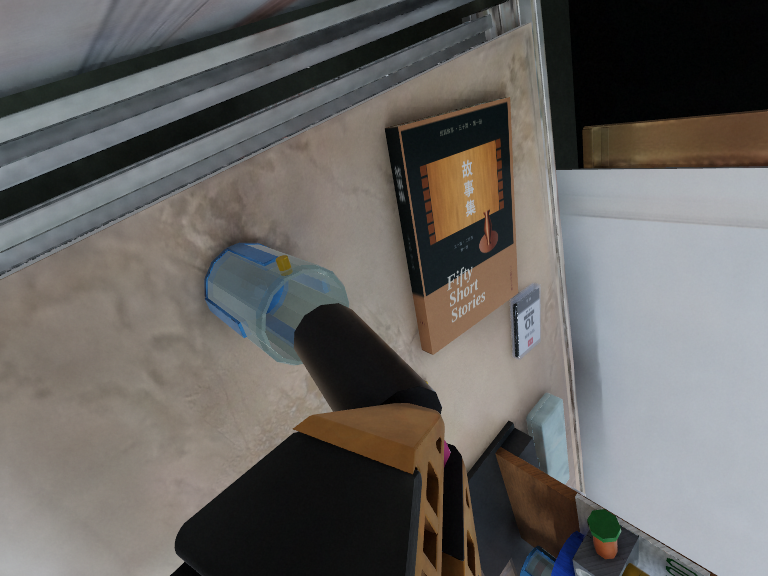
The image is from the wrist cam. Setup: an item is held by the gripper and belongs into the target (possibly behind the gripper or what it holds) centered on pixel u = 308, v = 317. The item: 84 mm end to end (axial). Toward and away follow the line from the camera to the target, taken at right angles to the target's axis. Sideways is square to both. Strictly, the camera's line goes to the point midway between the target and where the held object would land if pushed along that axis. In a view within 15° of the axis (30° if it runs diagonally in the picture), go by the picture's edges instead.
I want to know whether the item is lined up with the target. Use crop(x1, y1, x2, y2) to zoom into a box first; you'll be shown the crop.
crop(250, 150, 530, 430)
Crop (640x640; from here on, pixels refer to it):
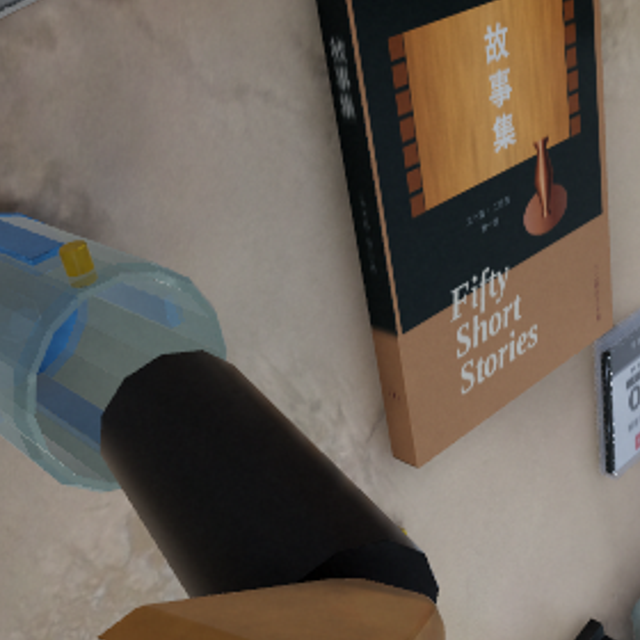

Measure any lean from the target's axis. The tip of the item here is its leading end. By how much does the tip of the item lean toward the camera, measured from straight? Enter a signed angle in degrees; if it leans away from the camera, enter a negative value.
-4°

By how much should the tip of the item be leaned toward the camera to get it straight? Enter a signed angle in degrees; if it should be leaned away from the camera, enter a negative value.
4°

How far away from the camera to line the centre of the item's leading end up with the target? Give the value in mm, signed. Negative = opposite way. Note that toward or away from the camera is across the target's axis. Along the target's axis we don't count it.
-2.0

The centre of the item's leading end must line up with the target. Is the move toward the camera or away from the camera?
toward

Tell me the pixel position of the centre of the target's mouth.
(133, 382)

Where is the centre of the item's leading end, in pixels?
(176, 422)

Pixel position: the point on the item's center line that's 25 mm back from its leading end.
(226, 485)

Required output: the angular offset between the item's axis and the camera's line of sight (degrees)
36°

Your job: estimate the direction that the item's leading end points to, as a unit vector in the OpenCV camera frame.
[-0.48, -0.37, 0.80]

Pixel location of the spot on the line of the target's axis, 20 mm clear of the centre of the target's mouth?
(184, 409)

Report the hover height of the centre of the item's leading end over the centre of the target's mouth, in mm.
17.3 mm

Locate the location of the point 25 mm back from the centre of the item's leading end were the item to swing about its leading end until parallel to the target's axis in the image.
(249, 464)

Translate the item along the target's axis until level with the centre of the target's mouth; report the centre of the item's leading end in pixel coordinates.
(133, 398)

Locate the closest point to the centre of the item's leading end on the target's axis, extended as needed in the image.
(177, 406)
